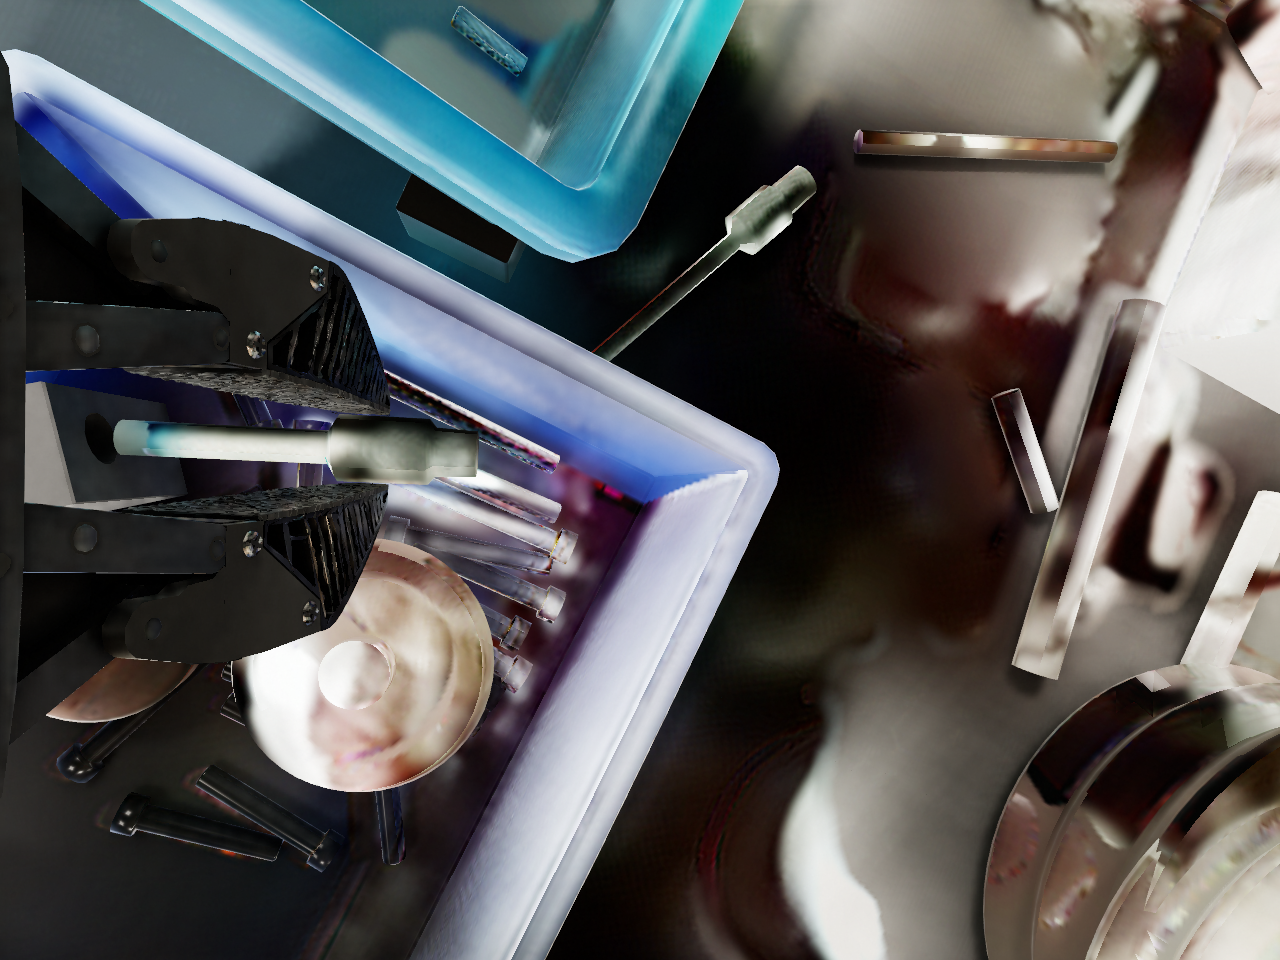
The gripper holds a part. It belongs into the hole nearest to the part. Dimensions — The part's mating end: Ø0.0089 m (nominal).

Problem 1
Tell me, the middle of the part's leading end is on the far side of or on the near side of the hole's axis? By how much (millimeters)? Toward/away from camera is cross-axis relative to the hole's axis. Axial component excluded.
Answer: far side, 2.1 mm

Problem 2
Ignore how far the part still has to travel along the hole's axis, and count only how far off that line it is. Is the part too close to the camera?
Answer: No.

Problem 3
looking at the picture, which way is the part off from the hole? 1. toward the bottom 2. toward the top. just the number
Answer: 1

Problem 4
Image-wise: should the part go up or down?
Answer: Up

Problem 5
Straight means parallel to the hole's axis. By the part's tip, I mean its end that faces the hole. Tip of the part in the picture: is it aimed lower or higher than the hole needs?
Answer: higher

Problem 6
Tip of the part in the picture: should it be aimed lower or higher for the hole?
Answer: lower

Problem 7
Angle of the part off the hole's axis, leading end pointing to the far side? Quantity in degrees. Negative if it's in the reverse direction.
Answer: 2

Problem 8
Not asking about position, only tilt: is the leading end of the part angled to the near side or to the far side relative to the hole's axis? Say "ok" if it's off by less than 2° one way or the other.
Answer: far side
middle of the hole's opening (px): (101, 438)
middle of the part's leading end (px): (123, 437)
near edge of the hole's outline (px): (86, 441)
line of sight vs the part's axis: 63°
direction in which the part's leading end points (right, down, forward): [-0.99, -0.04, -0.16]
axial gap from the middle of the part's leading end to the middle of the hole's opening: 3.9 mm
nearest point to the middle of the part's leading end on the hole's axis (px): (117, 435)
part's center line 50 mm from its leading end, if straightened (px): (326, 398)
